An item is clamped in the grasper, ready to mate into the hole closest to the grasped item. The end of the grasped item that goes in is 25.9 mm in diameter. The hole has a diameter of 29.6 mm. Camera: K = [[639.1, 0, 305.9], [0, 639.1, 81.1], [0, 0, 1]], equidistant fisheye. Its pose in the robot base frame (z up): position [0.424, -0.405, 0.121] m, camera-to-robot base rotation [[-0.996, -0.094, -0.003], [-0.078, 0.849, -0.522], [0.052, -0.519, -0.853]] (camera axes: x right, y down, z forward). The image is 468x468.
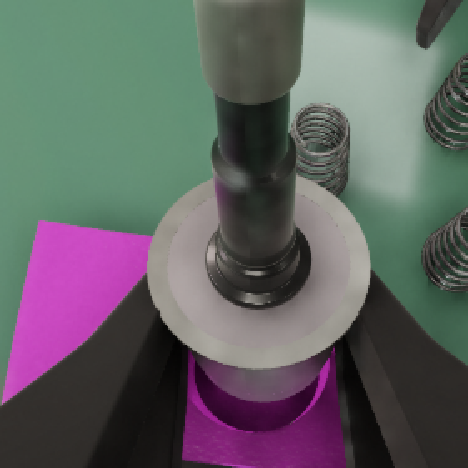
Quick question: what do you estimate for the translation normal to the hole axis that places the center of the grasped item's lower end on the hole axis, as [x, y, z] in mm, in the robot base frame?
[1.6, 2.7, 0.0]

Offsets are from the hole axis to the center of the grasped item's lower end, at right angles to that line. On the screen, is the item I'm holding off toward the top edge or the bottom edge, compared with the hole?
top

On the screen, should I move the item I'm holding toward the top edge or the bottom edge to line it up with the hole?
bottom

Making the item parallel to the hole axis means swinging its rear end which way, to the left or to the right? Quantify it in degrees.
0 deg

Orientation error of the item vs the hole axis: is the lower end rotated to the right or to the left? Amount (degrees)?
0 deg

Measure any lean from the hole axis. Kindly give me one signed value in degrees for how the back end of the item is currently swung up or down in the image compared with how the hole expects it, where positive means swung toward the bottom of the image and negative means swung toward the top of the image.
-11°

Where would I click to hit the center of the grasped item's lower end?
(262, 338)

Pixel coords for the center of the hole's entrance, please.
(253, 358)

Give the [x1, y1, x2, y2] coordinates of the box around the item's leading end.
[194, 278, 329, 402]

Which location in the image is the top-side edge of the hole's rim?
(255, 286)

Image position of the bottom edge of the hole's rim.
(252, 432)

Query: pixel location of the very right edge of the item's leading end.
(329, 339)

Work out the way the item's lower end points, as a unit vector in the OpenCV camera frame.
[-0.04, 0.67, 0.74]

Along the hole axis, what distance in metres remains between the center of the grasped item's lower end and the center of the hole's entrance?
Unclear from nearly end-on: probably 0.0080 to 0.0220 m. A side view would settle it.

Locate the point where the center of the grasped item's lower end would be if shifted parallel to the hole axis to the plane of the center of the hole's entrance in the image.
(262, 345)

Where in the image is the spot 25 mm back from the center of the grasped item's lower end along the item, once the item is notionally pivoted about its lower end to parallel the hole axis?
(259, 313)

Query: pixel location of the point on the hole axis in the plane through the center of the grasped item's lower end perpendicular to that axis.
(251, 352)
